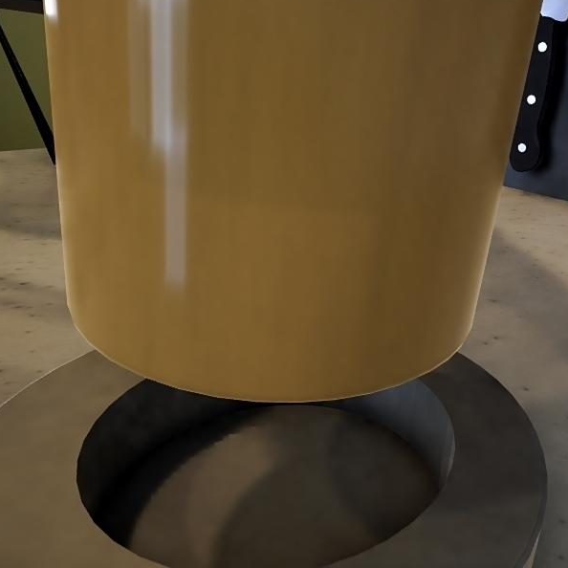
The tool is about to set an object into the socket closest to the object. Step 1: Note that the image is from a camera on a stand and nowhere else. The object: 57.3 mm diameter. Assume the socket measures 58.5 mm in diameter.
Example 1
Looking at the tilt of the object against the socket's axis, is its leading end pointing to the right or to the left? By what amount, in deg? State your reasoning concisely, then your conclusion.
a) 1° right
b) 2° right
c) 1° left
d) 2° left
Leading end at (292, 294)
30 mm back along its center line: (308, 100)
If it were straight, that would be at (300, 97)
The difference has a component of 7.7 px to the right
At about 7.58 px/mm, that's 7.7 / 7.58 = 1.0 mm
Its top leans asin(1.0 / 30) = 2° that way, so its leading end points to the left
=> d
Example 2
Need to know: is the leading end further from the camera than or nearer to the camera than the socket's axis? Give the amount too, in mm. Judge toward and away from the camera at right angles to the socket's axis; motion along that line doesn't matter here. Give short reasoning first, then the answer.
Leading end at (292, 294), socket at (284, 427)
Gap along the axis ≈ 24.6 mm
Pushed straight in, it lands at (286, 424)
Its miss has a component of 2.6 px further from the camera
Scale that way ≈ 3.66 px/mm
Offset = 2.6 / 3.66 = 0.7 mm
=> Further, 0.7 mm
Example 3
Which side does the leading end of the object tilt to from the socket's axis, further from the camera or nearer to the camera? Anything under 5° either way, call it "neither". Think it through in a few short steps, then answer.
If it were straight, the object would be seen about 65° from end-on
It's seen about 63° from end-on
Its top leans 65 - 63 = 2° nearer to the camera, so its leading end points further from the camera
=> neither
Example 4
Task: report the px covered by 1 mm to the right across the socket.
6.2
